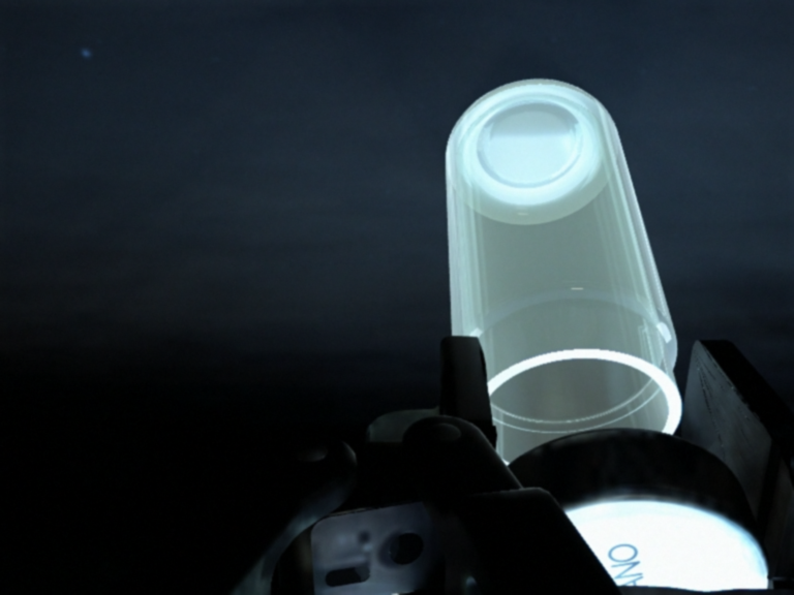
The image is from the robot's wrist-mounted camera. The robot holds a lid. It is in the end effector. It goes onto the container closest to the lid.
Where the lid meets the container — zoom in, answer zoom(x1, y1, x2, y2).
zoom(374, 175, 794, 595)
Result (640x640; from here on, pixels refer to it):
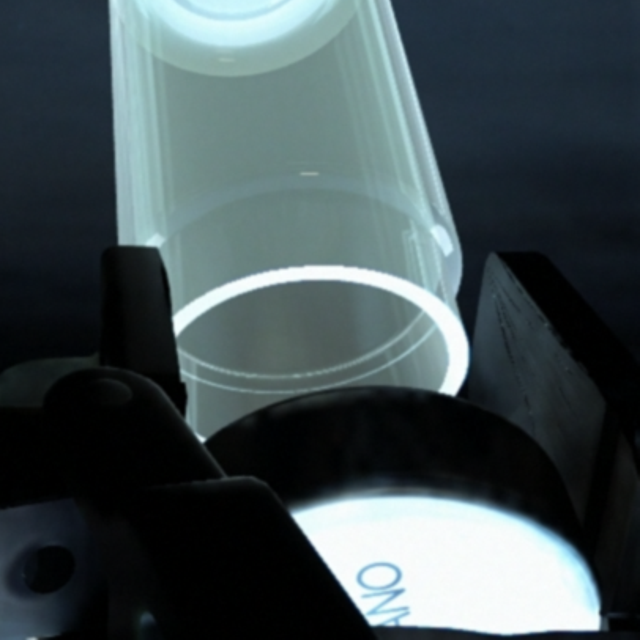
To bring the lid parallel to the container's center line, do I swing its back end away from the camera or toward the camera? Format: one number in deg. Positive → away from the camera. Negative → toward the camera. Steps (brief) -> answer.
Leading end at (354, 534)
10 mm back along its center line: (370, 611)
If it were straight, that would be at (368, 620)
The difference has a component of 7.5 px toward the camera
At about 4.92 px/mm, that's 7.5 / 4.92 = 1.5 mm
Its back end leans asin(1.5 / 10) = 9° that way, so its leading end points away from the camera
Answer: 9
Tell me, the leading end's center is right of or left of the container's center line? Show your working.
Leading end at (354, 534), container at (303, 375)
Gap along the axis ≈ 21.9 mm
Pushed straight on, it lands at (327, 372)
Its miss has a component of 24.4 px right
Scale that way ≈ 8.56 px/mm
Offset = 24.4 / 8.56 = 2.9 mm
Answer: right
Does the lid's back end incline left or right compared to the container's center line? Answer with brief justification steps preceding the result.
Leading end at (354, 534)
10 mm back along its center line: (370, 611)
If it were straight, that would be at (368, 620)
The difference has a component of 2.8 px right
At about 10.09 px/mm, that's 2.8 / 10.09 = 0.3 mm
Its back end leans asin(0.3 / 10) = 2° that way, so its leading end points left
Answer: right
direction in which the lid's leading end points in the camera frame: [0.03, -0.57, 0.82]
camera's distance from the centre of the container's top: 16.5 cm
